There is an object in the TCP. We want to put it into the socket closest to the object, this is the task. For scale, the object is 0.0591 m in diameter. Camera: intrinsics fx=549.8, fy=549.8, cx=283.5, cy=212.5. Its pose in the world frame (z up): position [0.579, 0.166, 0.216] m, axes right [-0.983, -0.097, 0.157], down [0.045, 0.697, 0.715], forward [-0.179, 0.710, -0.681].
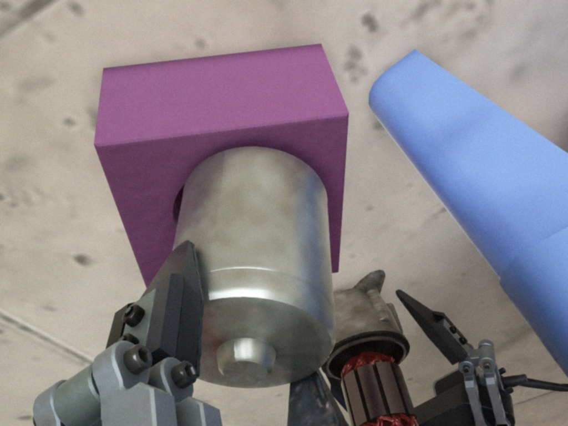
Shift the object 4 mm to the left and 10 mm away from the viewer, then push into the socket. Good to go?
Not yet. Swing the object's rear end 9.2° to the right and 2.0° away from the viewer, pivoting on its leading end. Then make that move, and slide it straight in.

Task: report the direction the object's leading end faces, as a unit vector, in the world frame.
[-0.16, 0.01, -0.99]

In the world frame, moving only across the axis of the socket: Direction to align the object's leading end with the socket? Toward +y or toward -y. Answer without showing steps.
+y

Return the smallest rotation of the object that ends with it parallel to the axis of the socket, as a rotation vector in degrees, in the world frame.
[0, -9, 0]

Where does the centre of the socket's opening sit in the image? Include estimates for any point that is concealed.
(246,211)

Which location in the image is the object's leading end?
(255,202)

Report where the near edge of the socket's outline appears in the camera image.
(236,157)

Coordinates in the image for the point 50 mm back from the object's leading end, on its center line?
(249,303)

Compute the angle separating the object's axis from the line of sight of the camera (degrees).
44.1°

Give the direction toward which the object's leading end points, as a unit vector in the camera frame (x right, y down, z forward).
[0.00, -0.71, 0.71]

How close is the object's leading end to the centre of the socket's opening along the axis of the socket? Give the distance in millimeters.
5 mm

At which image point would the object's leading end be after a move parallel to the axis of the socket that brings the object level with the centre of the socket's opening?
(253,194)

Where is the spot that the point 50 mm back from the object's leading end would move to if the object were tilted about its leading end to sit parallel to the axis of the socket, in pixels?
(272,303)
